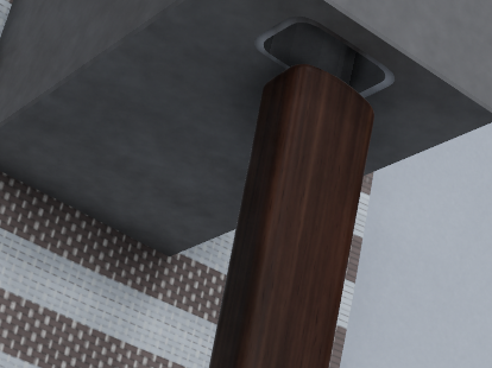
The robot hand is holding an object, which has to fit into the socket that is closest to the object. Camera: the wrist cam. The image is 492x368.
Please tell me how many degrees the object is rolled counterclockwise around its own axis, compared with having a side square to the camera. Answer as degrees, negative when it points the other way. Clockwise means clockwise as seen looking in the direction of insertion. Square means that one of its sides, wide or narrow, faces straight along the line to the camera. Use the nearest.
-34

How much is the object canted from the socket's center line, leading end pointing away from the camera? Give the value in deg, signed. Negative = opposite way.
4

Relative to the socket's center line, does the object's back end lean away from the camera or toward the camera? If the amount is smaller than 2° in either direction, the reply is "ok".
toward

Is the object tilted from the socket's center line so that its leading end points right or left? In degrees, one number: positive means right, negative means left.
-2

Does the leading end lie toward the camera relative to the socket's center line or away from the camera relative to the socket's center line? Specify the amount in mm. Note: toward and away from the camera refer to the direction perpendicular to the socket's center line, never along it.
away, 2.5 mm

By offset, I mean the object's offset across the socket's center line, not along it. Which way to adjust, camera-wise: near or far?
Near.

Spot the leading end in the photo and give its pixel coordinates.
(321, 89)

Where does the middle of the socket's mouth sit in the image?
(324, 60)

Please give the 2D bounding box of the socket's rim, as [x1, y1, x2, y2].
[263, 22, 385, 96]

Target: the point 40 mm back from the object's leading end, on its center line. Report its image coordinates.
(276, 327)

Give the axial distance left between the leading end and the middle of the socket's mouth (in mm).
3.3 mm

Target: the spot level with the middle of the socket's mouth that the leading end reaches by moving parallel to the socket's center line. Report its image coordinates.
(325, 70)
